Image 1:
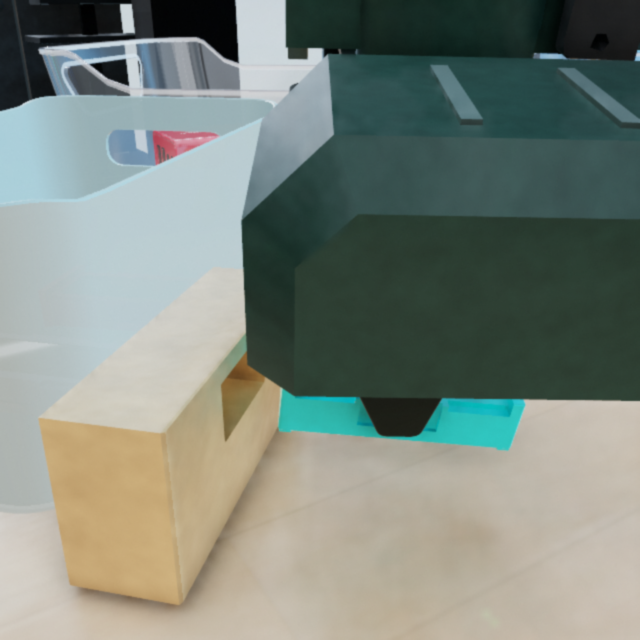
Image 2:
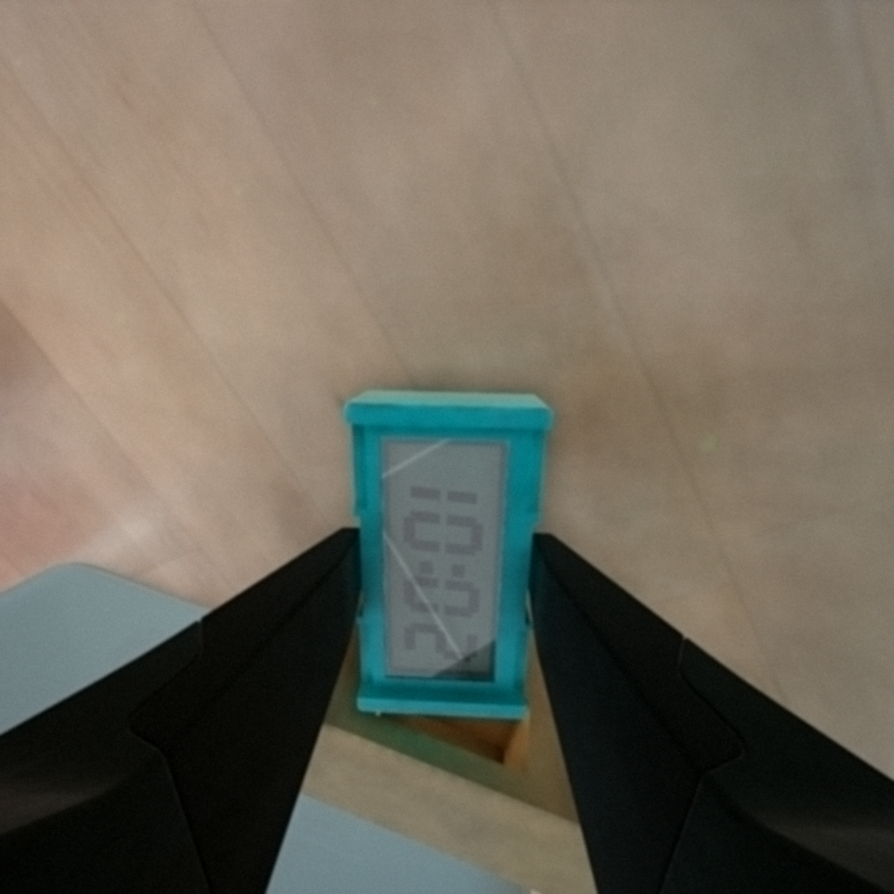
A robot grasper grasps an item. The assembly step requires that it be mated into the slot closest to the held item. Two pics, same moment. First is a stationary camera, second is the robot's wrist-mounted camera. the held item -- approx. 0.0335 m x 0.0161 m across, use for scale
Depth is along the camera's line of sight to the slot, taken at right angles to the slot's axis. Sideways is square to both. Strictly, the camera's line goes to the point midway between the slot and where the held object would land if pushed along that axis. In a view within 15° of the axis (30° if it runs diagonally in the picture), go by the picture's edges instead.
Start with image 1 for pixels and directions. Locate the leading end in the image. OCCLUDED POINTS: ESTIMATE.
x=282, y=369

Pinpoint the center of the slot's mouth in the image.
x=245, y=382

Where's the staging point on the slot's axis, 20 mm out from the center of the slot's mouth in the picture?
x=316, y=390

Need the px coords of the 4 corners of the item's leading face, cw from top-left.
x=287, y=312, x=282, y=383, x=277, y=432, x=282, y=357

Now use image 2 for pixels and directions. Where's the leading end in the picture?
x=443, y=683

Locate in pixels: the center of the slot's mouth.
x=457, y=706

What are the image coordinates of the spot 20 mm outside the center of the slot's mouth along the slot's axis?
x=481, y=648

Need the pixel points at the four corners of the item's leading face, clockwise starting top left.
x=374, y=652, x=516, y=658, x=525, y=720, x=357, y=711

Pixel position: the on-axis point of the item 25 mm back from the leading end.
x=445, y=582

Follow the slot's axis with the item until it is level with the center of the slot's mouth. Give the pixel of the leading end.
x=433, y=709

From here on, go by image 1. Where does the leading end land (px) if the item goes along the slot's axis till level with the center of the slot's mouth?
x=250, y=365

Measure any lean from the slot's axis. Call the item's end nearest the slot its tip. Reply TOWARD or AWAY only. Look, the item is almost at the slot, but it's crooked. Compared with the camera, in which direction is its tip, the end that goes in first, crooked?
TOWARD

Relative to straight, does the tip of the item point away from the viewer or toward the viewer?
toward

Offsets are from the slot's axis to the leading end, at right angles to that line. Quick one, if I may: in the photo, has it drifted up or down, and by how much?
Up, 4.8 mm

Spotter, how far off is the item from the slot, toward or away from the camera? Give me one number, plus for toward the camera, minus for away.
-3.3 mm

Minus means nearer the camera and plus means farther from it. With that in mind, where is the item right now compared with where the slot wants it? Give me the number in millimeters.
+3.3 mm

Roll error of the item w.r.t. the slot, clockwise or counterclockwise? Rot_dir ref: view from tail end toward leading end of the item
counterclockwise

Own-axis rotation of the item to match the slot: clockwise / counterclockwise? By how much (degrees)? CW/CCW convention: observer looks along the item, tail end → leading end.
clockwise, 9°

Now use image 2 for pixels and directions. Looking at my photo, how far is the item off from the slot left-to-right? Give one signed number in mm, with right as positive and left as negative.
-4.8 mm

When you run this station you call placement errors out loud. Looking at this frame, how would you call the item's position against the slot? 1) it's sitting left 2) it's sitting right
1
